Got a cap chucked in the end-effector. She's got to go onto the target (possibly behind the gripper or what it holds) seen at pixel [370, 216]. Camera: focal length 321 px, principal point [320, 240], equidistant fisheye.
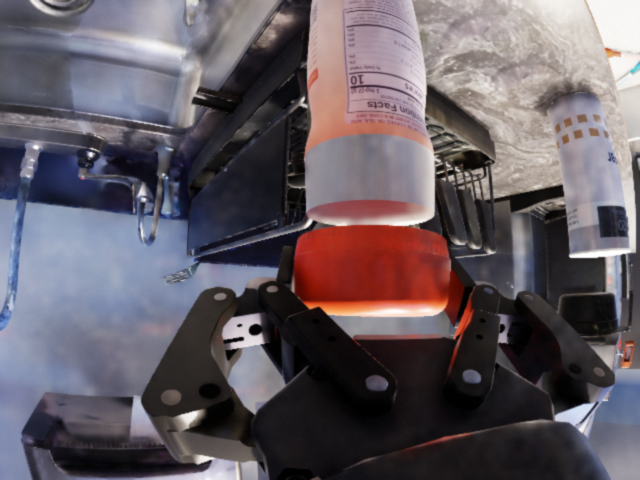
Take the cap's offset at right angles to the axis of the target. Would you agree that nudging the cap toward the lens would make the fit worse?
Yes
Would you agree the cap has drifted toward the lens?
Yes
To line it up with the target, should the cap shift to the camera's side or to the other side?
the other side
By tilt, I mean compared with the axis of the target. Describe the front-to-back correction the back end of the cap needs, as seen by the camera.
Leaning away from the camera
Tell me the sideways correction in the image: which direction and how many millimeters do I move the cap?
Left, 0.8 mm
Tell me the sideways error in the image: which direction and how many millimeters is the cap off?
Right, 0.8 mm
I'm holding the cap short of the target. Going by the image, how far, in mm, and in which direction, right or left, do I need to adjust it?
0.8 mm, left
